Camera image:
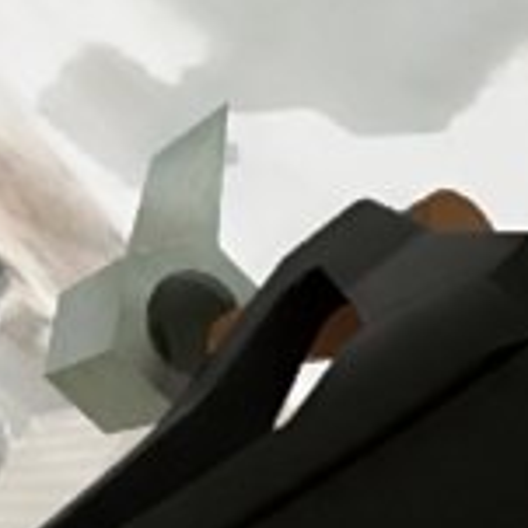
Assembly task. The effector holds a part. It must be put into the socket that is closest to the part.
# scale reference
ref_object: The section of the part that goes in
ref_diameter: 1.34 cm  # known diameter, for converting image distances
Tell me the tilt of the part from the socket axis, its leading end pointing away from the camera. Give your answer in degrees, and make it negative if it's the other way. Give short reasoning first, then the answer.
If it were straight, the part would be seen about 31° from end-on
It's seen about 46° from end-on
Its back end leans 46 - 31 = 15° away from the camera, so its leading end points toward the camera
So: -15

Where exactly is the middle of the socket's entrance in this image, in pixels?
(196, 323)

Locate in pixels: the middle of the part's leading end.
(224, 348)

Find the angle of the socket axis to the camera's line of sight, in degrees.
30 degrees

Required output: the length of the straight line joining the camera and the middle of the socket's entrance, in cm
14.1 cm

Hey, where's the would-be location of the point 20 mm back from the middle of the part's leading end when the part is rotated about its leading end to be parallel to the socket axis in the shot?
(306, 319)
